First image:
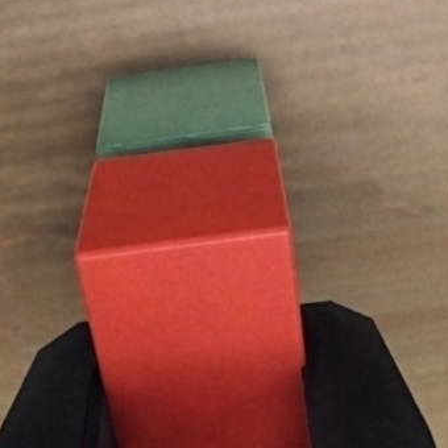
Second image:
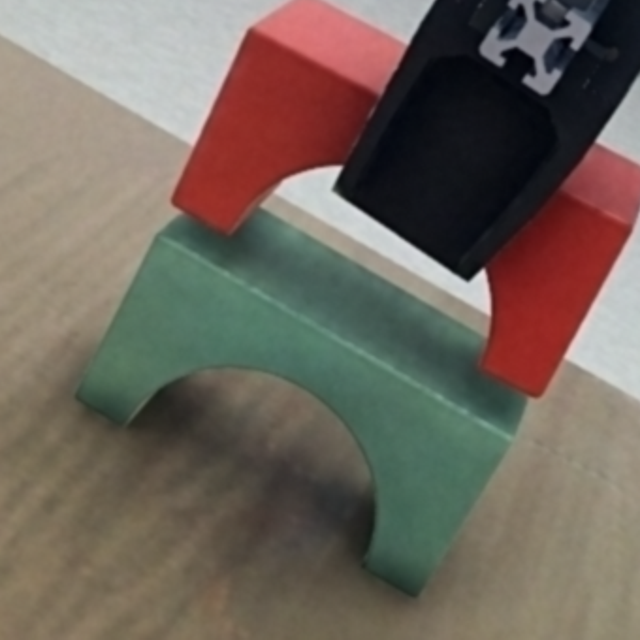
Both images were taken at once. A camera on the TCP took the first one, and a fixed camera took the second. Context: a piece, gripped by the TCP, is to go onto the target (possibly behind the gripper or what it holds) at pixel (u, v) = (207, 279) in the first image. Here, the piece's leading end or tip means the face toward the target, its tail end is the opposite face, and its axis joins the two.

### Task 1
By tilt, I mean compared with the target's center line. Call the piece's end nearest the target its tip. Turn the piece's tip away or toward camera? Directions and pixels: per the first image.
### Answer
toward

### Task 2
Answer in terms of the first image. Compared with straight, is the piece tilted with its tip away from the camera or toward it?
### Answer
It's tilted with its tip away from the camera.
